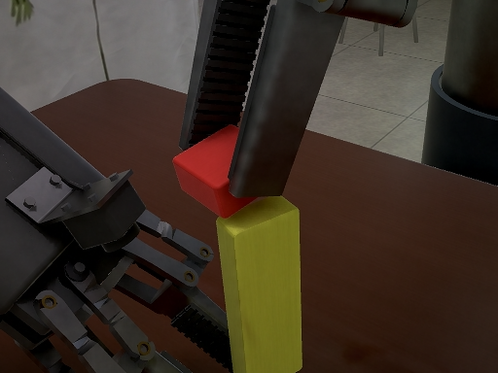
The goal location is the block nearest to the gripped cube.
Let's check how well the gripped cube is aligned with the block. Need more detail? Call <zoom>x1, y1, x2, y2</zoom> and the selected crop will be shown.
<zoom>110, 60, 340, 290</zoom>
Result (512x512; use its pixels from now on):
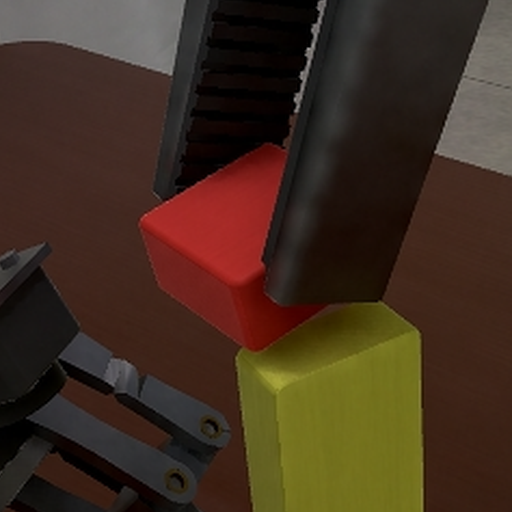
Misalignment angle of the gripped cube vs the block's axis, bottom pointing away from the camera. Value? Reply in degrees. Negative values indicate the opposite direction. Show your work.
Bottom at (271, 277)
10 mm back along its center line: (259, 231)
If it were straight, that would be at (267, 227)
The difference has a component of 2.7 px closer to the camera
At about 2.98 px/mm, that's 2.7 / 2.98 = 0.9 mm
Its upper end leans asin(0.9 / 10) = 5° that way, so its bottom points farther from the camera
Final answer: 5
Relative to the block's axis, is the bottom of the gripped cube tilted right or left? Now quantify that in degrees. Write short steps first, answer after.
Bottom at (271, 277)
10 mm back along its center line: (259, 231)
If it were straight, that would be at (267, 227)
The difference has a component of 8.0 px left
At about 5.93 px/mm, that's 8.0 / 5.93 = 1.3 mm
Its upper end leans asin(1.3 / 10) = 7° that way, so its bottom points right
Final answer: 7 degrees right
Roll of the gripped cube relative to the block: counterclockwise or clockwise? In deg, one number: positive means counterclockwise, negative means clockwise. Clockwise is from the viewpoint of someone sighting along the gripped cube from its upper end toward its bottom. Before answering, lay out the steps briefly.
Across its bottom, its midline runs from (203, 321) to (335, 235)
Matched to the block, that would run from (197, 317) to (341, 239)
So it's rolled about 7° counterclockwise
Final answer: 7
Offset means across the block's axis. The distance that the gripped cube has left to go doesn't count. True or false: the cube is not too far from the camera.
False
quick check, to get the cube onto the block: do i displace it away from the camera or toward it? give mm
toward the camera, 14.9 mm
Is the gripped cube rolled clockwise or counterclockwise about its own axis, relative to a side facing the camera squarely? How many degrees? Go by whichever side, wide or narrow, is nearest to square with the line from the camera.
29 degrees counterclockwise
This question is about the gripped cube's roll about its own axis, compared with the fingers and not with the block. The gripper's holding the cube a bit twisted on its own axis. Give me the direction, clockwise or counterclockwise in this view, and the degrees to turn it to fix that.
Clockwise, 7°
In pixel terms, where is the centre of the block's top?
(328, 337)
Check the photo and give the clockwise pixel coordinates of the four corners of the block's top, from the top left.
(234, 347), (375, 291), (421, 327), (275, 387)
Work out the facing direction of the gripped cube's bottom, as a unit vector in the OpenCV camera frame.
[0.18, 0.77, 0.61]
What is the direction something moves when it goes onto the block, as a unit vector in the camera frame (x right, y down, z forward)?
[0.05, 0.84, 0.54]
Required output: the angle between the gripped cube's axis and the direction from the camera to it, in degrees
53
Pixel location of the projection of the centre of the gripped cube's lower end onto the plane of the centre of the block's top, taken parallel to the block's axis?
(272, 291)
